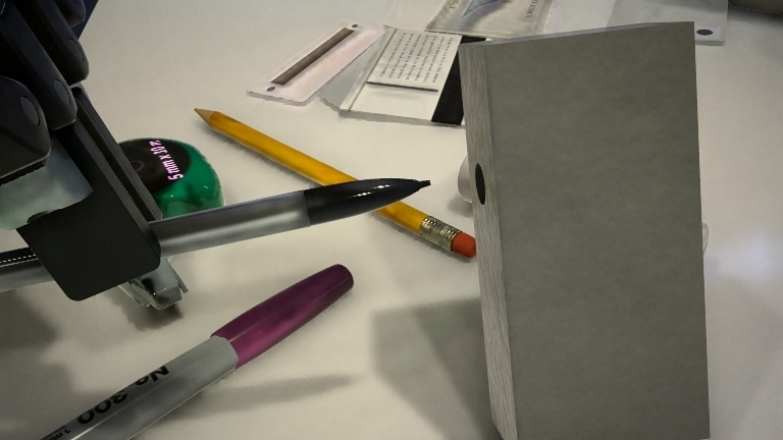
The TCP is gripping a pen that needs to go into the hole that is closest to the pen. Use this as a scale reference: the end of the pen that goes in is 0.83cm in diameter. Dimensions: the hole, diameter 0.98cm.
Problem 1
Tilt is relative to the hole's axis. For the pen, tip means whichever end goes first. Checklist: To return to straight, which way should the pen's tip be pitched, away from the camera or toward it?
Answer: The tip should be pitched 2° away from the camera.
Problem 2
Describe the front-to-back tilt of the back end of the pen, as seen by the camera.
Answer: Leaning away from the camera
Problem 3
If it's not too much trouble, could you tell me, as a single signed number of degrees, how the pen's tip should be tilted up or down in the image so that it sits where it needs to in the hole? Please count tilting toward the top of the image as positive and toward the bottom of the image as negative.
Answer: -4°
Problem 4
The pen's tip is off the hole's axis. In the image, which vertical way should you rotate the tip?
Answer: Down
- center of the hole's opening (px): (480, 184)
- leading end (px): (430, 182)
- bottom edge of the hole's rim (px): (482, 205)
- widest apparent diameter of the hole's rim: 42 px
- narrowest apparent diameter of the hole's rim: 9 px
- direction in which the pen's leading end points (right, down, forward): [0.98, -0.20, 0.08]
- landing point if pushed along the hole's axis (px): (479, 176)
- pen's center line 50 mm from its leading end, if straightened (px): (209, 211)
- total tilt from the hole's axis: 4 degrees
